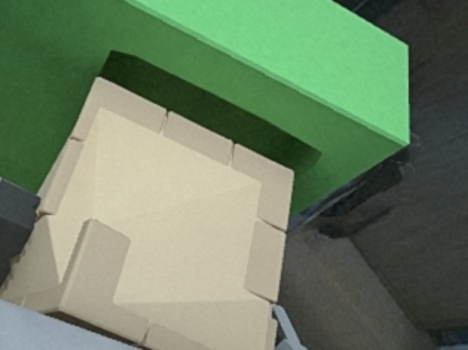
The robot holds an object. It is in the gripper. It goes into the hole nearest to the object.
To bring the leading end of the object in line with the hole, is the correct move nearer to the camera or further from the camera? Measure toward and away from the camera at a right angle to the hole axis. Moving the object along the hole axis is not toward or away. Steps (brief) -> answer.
Leading end at (161, 174), hole at (177, 162)
Gap along the axis ≈ 2.8 mm
Pushed straight in, it lands at (163, 167)
Its miss has a component of 8.7 px further from the camera
Scale that way ≈ 1.96 px/mm
Offset = 8.7 / 1.96 = 4.4 mm
So: nearer

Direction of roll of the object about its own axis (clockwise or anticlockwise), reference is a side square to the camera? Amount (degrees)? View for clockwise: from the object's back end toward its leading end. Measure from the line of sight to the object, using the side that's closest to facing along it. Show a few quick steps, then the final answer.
Across its leading end, its midline runs from (72, 135) to (240, 210)
Square to the camera, that would run from (70, 147) to (249, 201)
So it's rolled about 13° clockwise
So: 13 degrees clockwise

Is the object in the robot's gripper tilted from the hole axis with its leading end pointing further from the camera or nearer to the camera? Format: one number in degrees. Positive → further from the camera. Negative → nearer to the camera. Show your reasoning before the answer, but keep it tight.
Leading end at (161, 174)
30 mm back along its center line: (133, 267)
If it were straight, that would be at (134, 267)
The difference has a component of 0.4 px further from the camera
At about 1.37 px/mm, that's 0.4 / 1.37 = 0.3 mm
Its back end leans asin(0.3 / 30) = 1° that way, so its leading end points nearer to the camera
So: -1

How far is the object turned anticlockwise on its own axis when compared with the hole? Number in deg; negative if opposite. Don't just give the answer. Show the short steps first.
Across its leading end, its midline runs from (72, 135) to (240, 210)
Matched to the hole, that would run from (72, 136) to (241, 209)
So it's rolled about 1° clockwise
So: -1

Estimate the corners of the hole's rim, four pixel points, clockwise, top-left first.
(106, 41), (332, 152), (220, 235), (61, 169)

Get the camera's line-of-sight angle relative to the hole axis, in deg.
55

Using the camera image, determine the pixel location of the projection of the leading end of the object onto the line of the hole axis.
(175, 170)
